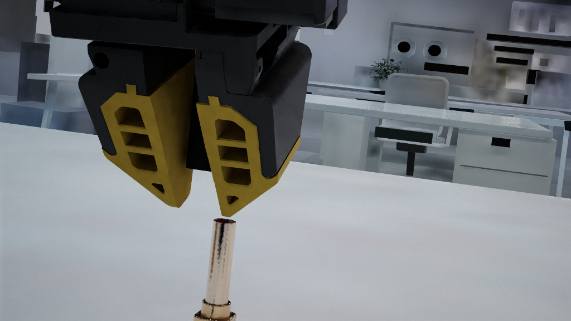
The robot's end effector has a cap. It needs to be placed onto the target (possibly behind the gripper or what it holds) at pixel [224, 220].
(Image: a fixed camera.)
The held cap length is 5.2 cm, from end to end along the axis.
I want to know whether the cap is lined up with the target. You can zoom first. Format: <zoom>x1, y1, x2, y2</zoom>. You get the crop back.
<zoom>150, 130, 250, 230</zoom>
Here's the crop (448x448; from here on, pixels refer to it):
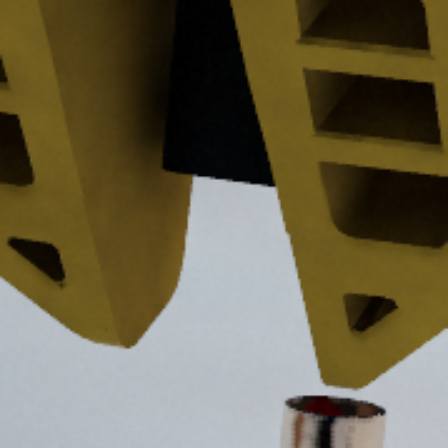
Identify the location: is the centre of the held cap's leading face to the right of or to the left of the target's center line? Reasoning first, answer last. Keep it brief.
Leading end at [260, 172], target at [335, 406]
Gap along the axis ≈ 19.9 mm
Pushed straight on, it lands at [239, 392]
Its miss has a component of 97.1 px to the left
Scale that way ≈ 11.31 px/mm
Offset = 97.1 / 11.31 = 8.6 mm
Answer: left
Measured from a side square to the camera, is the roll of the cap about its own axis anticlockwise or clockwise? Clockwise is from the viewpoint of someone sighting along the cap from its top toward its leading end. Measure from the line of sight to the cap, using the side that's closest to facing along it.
clockwise
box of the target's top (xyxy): [283, 395, 387, 417]
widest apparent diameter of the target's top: 104 px
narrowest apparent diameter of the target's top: 21 px
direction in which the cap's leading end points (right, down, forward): [-0.10, 0.99, 0.12]
